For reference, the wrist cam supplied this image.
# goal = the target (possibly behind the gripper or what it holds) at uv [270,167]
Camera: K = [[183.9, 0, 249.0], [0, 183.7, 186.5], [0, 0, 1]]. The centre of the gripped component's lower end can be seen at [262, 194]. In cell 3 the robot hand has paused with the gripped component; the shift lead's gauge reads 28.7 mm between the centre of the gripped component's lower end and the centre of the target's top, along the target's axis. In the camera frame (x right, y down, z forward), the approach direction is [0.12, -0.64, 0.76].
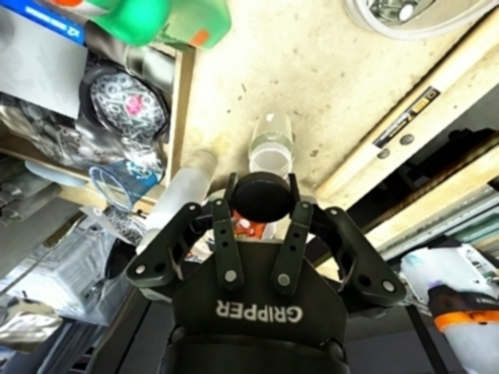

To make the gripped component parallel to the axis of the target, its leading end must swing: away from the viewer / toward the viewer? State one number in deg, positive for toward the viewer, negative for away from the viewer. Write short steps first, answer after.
If it were straight, the gripped component would be seen about 42° from end-on
It's seen about 42° from end-on
Its rear end leans 42 - 42 = 0°
So: 0
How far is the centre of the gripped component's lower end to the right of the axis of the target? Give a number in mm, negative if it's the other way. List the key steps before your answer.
Leading end at [262, 194], target at [270, 167]
Gap along the axis ≈ 28.7 mm
Pushed straight on, it lands at [264, 175]
Its miss has a component of 5.2 px to the left
Scale that way ≈ 1.04 px/mm
Offset = 5.2 / 1.04 = 5.0 mm
So: -5.0
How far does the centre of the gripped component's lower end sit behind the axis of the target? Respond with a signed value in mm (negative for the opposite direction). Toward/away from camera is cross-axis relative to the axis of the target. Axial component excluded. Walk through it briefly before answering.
Leading end at [262, 194], target at [270, 167]
Gap along the axis ≈ 28.7 mm
Pushed straight on, it lands at [264, 175]
Its miss has a component of 8.8 px away from the viewer
Scale that way ≈ 0.85 px/mm
Offset = 8.8 / 0.85 = 10.4 mm
So: 10.4
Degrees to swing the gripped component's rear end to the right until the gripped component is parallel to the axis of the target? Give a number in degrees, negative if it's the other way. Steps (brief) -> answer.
Leading end at [262, 194]
10 mm back along its center line: [261, 202]
If it were straight, that would be at [261, 203]
The difference has a component of 0.1 px to the right
At about 1.21 px/mm, that's 0.1 / 1.21 = 0.1 mm
Its rear end leans asin(0.1 / 10) = 1° that way, so its leading end points to the left
So: -1
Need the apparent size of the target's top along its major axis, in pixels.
43 px
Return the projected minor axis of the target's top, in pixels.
35 px
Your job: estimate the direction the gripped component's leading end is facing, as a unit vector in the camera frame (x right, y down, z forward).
[0.11, -0.63, 0.77]
